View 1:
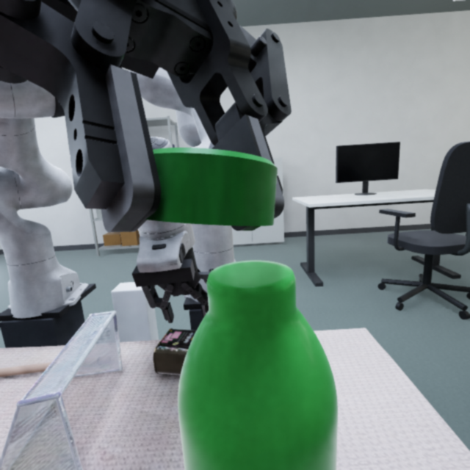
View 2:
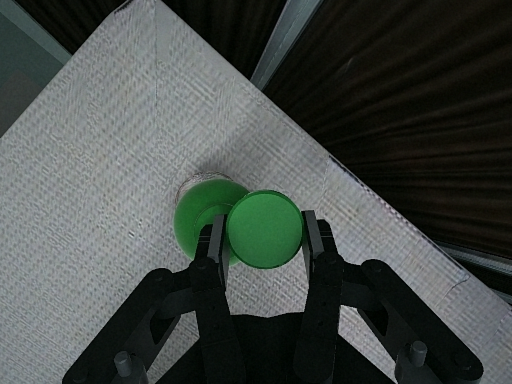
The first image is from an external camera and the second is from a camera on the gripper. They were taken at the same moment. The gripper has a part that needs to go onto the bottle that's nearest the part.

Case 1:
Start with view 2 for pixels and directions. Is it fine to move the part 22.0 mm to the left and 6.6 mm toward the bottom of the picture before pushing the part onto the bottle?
Not yet. Tilt the part's tail end 9° to the right, pivoting on its leading end. Then make that move, and push it straight on.
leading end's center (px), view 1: (206, 220)
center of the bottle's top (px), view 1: (250, 272)
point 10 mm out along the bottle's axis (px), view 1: (249, 247)
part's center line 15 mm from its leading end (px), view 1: (209, 169)
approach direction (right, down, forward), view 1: [0.06, 0.98, 0.21]
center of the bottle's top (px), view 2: (222, 232)
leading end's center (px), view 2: (265, 225)
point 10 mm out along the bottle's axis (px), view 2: (223, 235)
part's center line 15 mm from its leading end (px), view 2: (265, 229)
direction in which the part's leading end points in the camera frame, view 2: [0.02, -0.05, 1.00]
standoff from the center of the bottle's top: 24.3 mm
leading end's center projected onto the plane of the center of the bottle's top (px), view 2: (258, 221)
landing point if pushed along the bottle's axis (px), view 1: (213, 295)
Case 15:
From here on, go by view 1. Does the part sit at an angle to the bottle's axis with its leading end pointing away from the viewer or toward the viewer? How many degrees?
toward, 6°
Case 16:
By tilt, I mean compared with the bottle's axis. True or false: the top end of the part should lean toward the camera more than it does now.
True
